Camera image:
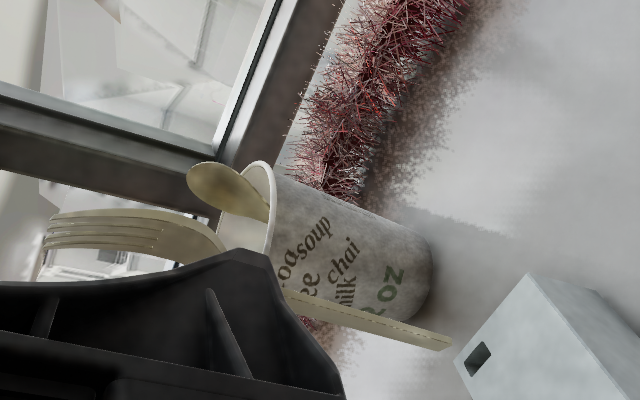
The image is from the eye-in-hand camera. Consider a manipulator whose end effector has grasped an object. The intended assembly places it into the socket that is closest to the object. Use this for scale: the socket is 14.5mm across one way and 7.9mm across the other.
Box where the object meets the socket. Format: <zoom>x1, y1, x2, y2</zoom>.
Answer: <zoom>360, 260, 500, 400</zoom>
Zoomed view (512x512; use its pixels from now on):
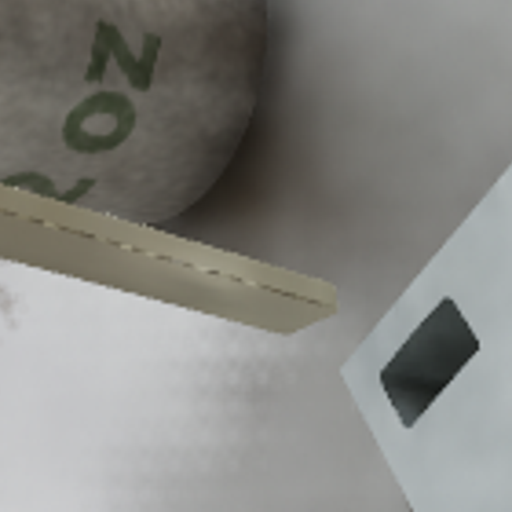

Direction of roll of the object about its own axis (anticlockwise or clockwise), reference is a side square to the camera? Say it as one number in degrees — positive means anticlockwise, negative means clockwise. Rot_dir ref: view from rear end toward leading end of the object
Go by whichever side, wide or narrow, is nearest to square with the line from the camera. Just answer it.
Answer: 27.6

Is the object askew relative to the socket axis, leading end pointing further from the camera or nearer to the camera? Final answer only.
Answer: Nearer

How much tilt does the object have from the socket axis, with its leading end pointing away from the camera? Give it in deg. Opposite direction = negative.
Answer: -2.8

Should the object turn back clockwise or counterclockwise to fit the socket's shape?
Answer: counterclockwise

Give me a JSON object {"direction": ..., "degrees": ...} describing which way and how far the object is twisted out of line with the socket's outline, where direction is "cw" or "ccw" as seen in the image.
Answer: {"direction": "cw", "degrees": 23.6}

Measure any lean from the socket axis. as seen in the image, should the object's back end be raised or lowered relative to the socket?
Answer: it should be lowered.
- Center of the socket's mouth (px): [427, 361]
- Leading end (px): [311, 310]
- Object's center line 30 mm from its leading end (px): [83, 244]
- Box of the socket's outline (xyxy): [375, 290, 482, 432]
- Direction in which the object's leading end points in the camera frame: [0.87, 0.33, 0.36]
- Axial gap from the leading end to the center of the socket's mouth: 16.6 mm
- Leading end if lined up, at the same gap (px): [313, 343]
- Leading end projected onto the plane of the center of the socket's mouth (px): [424, 329]
